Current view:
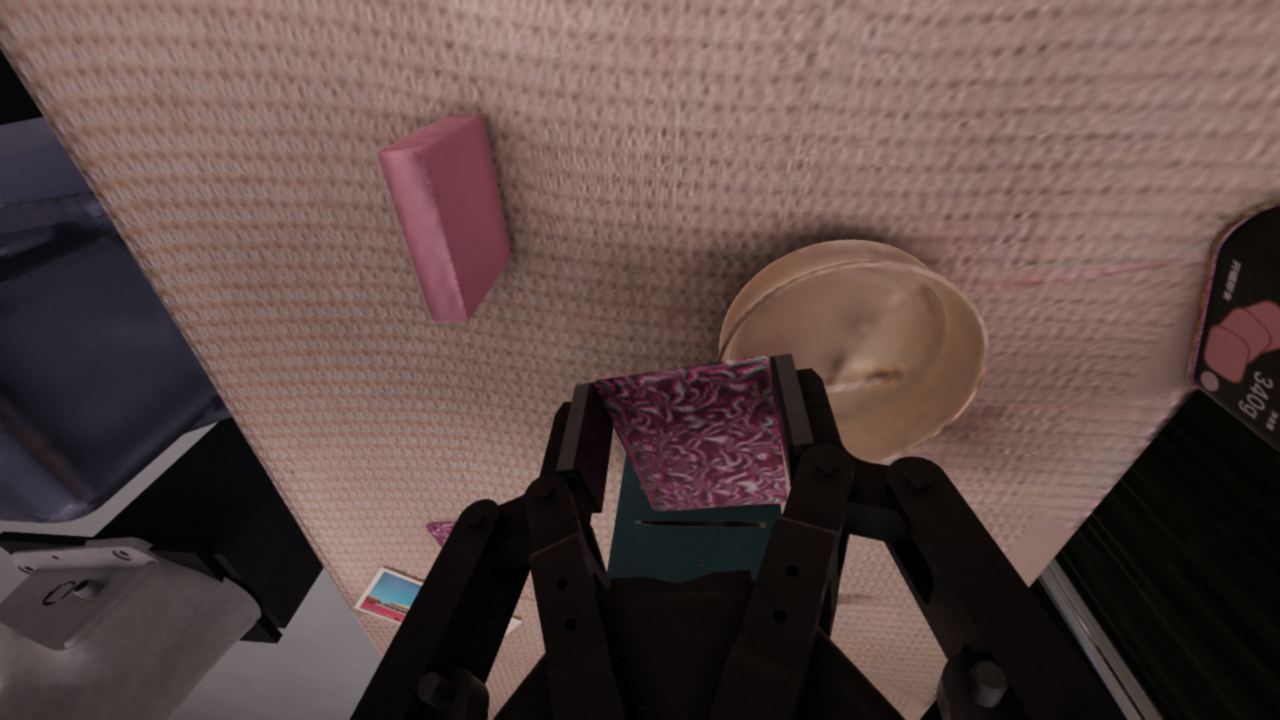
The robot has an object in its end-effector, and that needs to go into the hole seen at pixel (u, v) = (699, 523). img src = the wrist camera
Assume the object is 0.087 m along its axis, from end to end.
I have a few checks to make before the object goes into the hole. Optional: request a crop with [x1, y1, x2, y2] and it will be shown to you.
[550, 240, 960, 650]
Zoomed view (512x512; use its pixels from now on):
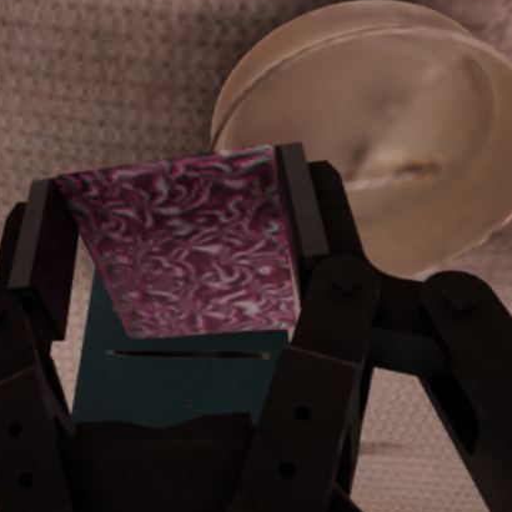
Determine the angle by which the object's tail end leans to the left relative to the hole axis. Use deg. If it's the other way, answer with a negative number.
8
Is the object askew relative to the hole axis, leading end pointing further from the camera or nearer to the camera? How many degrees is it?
9° further
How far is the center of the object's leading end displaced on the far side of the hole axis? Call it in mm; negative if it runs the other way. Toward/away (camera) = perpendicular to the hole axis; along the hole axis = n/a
-20.5
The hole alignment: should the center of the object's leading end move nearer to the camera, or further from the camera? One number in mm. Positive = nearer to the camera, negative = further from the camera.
-20.5
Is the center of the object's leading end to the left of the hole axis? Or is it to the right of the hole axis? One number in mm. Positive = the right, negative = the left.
9.2
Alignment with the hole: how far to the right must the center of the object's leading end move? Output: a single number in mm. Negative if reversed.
-9.2
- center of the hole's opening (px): [186, 353]
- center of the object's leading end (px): [210, 333]
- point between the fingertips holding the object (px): [169, 193]
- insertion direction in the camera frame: [0.10, 0.81, 0.58]
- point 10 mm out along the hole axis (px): [185, 337]
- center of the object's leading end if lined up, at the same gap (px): [183, 287]
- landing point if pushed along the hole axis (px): [211, 399]
